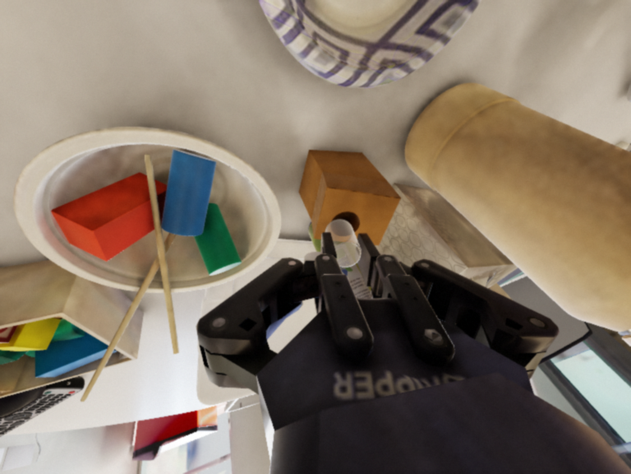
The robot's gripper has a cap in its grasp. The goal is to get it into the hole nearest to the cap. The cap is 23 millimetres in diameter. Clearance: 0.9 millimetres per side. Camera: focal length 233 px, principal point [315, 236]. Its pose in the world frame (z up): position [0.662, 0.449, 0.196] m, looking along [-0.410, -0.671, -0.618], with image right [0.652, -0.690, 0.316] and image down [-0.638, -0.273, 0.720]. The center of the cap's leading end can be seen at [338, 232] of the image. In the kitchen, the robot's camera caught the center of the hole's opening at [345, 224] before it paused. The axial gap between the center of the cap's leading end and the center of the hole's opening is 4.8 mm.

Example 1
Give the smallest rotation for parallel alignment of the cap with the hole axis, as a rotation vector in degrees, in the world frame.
[9, -7, 2]
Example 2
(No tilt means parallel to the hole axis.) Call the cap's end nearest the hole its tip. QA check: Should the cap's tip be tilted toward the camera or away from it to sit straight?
The tip should be tilted 11° toward the camera.
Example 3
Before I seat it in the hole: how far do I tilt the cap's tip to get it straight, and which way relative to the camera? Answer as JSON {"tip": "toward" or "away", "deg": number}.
{"tip": "toward", "deg": 11}
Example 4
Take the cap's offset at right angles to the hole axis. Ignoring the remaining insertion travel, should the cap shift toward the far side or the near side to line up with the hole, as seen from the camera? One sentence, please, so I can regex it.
It should shift toward the near side.
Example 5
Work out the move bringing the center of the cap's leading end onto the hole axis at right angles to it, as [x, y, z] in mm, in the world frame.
[6.9, -1.8, 0.6]
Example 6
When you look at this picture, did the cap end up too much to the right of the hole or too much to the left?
left
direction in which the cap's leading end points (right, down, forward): [-0.05, -0.44, 0.90]
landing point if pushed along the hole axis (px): [337, 228]
